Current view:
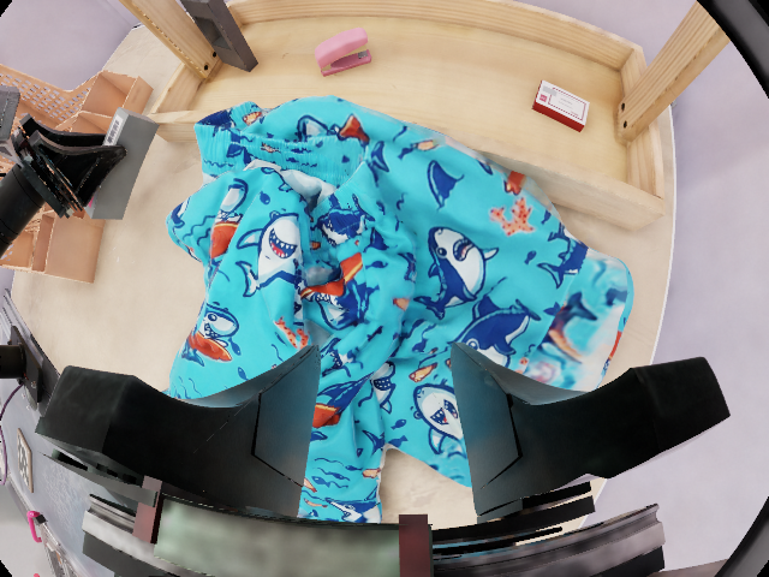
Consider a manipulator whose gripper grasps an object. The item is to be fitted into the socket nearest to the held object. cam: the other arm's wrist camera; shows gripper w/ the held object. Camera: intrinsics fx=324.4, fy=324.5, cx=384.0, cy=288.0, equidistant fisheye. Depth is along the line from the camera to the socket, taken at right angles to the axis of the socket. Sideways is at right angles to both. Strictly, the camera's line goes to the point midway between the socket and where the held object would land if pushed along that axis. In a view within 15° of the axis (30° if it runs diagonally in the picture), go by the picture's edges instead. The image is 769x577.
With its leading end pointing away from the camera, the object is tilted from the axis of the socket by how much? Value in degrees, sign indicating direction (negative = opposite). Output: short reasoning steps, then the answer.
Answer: If it were straight, the object would be seen about 88° from end-on
It's seen about 97° from end-on
Its rear end leans 97 - 88 = 9° away from the camera, so its leading end points towards the camera
So: -9

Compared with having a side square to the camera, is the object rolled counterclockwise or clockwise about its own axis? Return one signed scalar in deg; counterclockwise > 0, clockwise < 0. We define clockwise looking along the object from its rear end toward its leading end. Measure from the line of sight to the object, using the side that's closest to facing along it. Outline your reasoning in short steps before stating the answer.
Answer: Across its leading end, its midline runs from [122, 110] to [154, 120]
Square to the camera, that would run from [121, 107] to [156, 123]
So it's rolled about 33° clockwise
So: -33
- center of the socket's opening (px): [212, 32]
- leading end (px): [139, 115]
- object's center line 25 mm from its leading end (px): [129, 135]
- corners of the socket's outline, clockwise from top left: [194, 16], [212, 20], [230, 49], [213, 44]
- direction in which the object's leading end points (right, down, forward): [0.56, -0.80, -0.21]
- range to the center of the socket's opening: 44.3 cm
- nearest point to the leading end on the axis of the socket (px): [140, 116]
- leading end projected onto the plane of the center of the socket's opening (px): [210, 33]
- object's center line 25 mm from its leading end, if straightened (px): [126, 133]
